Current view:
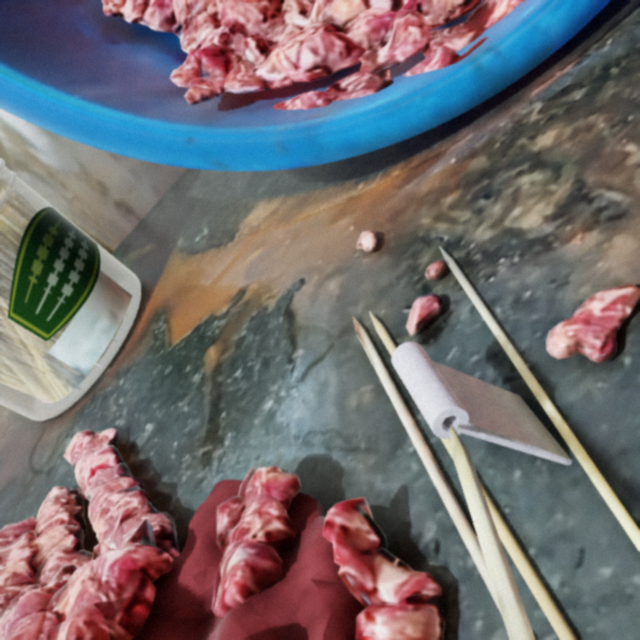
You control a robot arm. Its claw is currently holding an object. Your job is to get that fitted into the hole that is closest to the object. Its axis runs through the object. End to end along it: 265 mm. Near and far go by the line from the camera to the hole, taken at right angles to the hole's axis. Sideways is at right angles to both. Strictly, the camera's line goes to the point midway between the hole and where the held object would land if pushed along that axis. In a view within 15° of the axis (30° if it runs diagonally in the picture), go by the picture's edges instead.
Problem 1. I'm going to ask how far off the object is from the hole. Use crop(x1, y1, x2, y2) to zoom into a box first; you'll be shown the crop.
crop(410, 400, 520, 510)
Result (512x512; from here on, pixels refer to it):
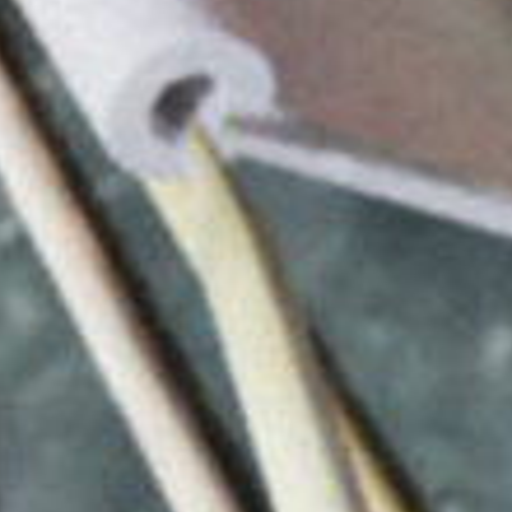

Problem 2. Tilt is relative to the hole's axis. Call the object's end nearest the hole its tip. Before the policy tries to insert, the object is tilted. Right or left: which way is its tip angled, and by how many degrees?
Right, 7 degrees

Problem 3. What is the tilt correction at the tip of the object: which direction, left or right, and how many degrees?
Left, 7°

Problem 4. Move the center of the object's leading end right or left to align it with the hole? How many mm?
right, 0.3 mm

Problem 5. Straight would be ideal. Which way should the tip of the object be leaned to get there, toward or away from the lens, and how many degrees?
Toward the lens, 14°

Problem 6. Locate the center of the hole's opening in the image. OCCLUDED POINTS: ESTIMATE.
[189, 109]

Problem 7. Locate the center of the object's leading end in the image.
[192, 121]

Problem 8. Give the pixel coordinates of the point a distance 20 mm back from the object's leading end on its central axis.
[250, 295]

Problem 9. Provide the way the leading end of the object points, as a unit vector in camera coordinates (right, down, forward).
[-0.01, -0.37, 0.93]

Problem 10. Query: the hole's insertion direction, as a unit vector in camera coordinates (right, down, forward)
[-0.24, -0.49, 0.84]

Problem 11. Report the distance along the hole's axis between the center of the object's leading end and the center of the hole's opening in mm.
1.2 mm

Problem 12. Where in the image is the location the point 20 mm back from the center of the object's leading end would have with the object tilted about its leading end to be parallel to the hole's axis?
[325, 328]

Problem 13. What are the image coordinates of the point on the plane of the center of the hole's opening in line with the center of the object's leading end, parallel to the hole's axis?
[185, 110]
